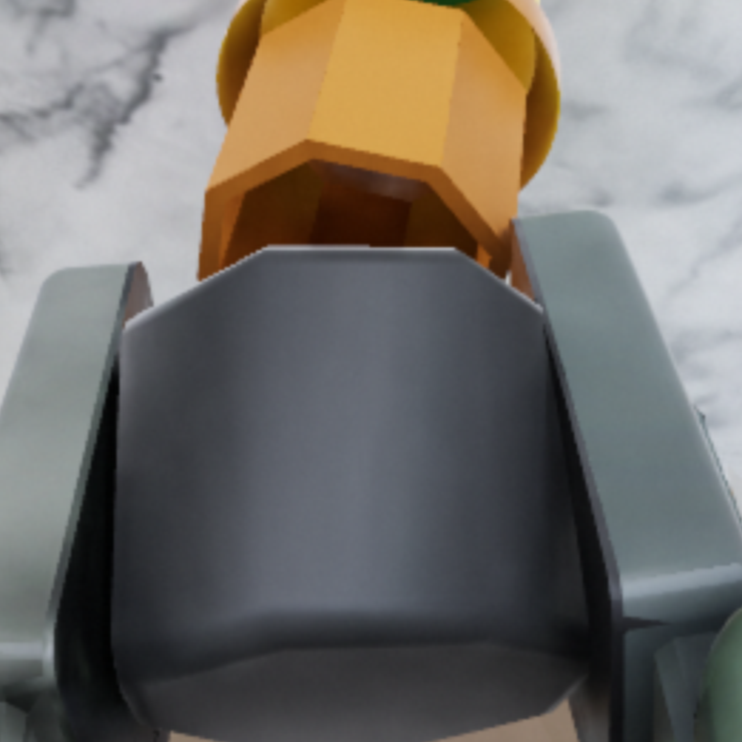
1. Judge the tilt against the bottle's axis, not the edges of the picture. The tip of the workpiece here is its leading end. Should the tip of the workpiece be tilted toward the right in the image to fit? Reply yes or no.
yes

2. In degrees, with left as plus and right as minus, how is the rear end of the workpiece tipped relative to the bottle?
-14°

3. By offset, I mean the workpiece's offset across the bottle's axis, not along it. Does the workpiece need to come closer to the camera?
No.

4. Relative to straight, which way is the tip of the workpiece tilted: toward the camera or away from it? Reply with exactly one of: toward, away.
toward

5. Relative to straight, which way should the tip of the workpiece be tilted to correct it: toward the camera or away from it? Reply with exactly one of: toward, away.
away

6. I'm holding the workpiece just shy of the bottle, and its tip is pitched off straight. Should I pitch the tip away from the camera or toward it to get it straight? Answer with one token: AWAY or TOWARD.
AWAY
